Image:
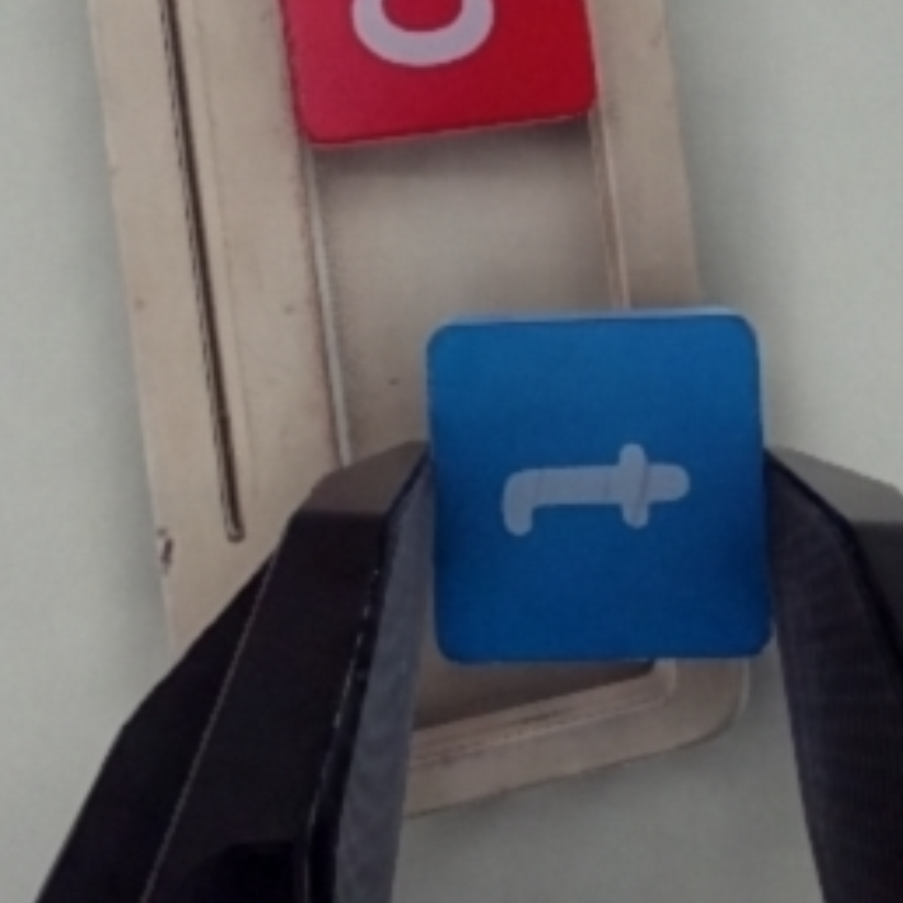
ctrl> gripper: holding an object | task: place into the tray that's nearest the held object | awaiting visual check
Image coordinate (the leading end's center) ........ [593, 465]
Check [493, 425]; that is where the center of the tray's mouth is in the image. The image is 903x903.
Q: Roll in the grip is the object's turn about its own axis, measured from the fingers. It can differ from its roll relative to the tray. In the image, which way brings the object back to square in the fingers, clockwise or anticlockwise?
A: clockwise

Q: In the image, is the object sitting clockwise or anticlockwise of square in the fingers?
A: anticlockwise

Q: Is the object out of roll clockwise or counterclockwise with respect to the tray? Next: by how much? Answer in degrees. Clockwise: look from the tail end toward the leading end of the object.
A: Clockwise, 5°

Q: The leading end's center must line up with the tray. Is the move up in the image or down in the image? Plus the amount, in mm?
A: Up, 3 mm

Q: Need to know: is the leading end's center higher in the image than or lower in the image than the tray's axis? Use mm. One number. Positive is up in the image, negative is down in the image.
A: -3

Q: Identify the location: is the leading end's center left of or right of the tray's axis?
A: Right

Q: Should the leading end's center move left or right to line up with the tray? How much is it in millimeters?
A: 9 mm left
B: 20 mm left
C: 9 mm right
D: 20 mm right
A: A
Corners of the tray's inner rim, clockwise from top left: [298, 138], [600, 103], [676, 695], [379, 768]
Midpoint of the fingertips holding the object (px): [595, 461]
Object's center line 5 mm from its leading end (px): [595, 477]
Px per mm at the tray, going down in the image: 9.1
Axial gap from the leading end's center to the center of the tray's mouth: 8 mm
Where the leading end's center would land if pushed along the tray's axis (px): [575, 446]
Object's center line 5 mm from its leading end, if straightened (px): [607, 479]
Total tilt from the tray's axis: 14°
